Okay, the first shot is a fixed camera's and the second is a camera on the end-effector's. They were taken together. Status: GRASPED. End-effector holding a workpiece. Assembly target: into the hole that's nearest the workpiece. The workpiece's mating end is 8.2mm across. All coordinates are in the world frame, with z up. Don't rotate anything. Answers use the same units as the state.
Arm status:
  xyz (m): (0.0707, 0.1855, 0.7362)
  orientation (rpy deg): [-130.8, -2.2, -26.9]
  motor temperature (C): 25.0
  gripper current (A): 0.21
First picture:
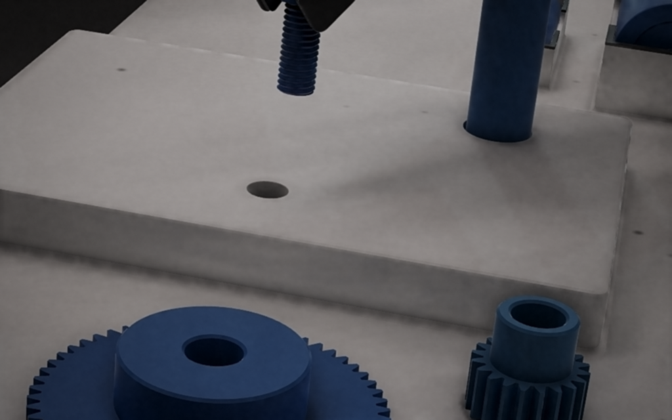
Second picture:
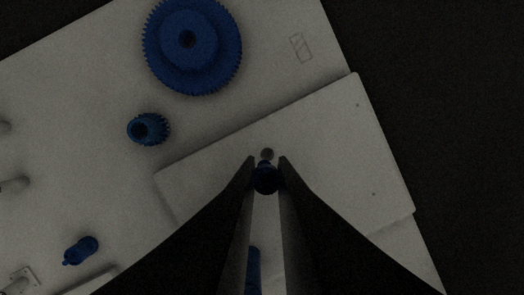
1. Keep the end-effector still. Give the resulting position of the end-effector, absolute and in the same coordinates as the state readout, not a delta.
(0.0707, 0.1855, 0.7362)
